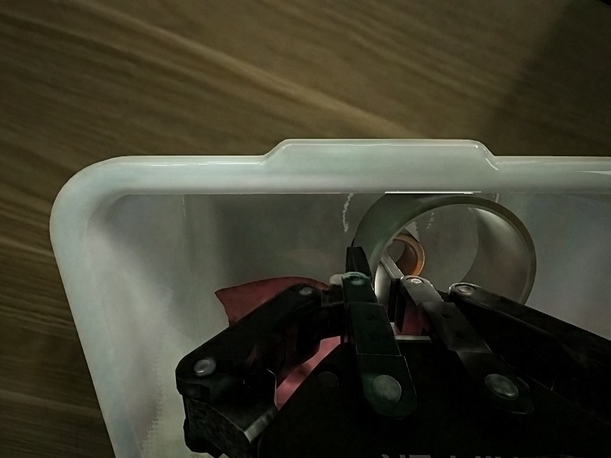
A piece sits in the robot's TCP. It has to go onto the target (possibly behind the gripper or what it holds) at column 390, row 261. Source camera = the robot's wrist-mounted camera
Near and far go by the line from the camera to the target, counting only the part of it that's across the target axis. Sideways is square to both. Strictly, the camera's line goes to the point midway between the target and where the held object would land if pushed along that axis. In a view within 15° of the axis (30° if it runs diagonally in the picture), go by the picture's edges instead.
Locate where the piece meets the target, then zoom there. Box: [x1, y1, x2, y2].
[300, 130, 520, 350]
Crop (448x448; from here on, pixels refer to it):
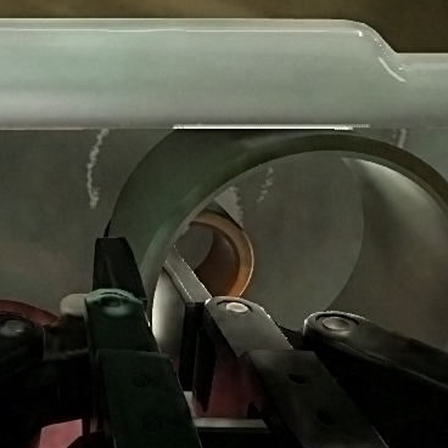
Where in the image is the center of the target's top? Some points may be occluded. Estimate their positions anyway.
[183, 268]
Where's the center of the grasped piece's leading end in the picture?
[242, 241]
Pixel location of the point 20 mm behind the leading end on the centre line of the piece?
[266, 267]
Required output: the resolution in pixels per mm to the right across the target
3.0
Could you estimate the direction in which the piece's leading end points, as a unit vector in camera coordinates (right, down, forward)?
[0.01, -0.30, 0.95]
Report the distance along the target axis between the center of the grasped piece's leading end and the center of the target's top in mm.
10.2 mm
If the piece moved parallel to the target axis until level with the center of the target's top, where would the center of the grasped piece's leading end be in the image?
[230, 229]
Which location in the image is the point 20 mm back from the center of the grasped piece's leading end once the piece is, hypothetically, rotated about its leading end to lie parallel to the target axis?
[268, 270]
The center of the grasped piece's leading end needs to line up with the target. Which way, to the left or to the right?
left
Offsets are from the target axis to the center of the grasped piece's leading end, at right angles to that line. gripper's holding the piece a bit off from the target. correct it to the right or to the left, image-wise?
to the left
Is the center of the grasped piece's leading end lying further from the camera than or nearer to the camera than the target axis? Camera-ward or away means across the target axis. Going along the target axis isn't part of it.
nearer
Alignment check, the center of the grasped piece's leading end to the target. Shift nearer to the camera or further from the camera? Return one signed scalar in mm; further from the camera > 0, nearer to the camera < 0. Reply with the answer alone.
2.5
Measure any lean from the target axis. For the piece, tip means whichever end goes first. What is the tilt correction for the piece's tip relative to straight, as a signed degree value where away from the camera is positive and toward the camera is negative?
-3°
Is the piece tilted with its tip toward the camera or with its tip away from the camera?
It's tilted 3° with its tip away from the camera.
